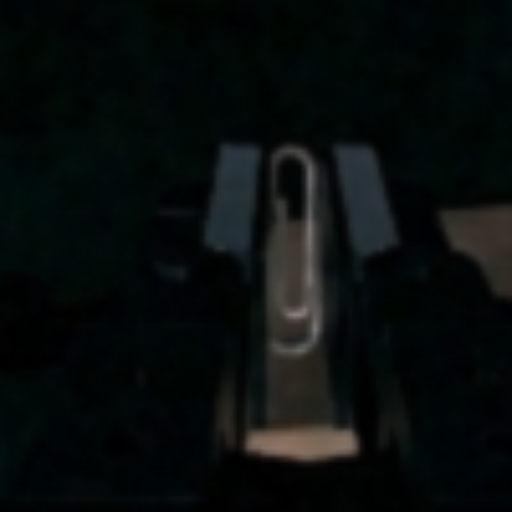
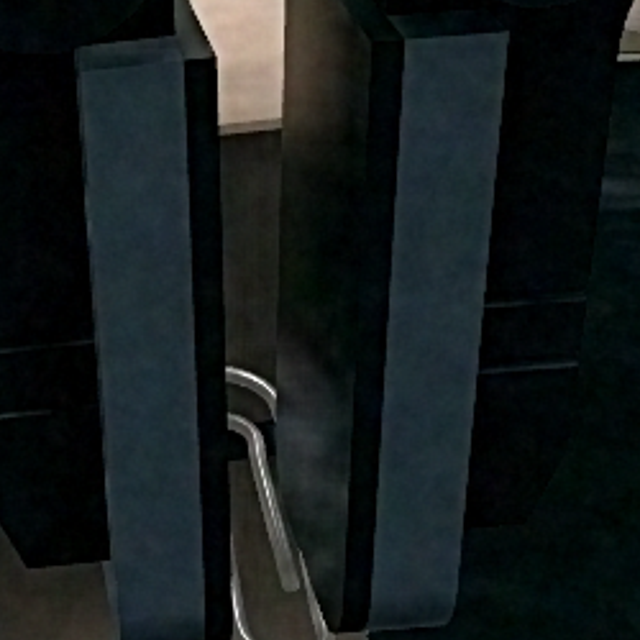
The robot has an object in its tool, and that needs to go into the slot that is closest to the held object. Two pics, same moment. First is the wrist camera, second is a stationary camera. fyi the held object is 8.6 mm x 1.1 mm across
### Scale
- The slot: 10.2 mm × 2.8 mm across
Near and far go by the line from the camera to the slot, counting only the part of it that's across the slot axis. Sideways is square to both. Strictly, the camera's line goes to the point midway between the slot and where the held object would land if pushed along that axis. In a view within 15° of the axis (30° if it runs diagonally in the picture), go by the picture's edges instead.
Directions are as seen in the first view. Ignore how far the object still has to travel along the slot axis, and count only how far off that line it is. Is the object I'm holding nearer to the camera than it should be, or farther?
It's nearer than it should be.
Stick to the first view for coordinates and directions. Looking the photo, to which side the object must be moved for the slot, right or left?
Right
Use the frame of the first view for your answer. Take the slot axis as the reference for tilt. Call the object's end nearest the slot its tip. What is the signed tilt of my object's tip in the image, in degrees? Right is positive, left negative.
-7°
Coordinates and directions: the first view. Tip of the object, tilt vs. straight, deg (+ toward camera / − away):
10°
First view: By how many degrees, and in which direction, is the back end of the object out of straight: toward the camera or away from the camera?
10°, away from the camera
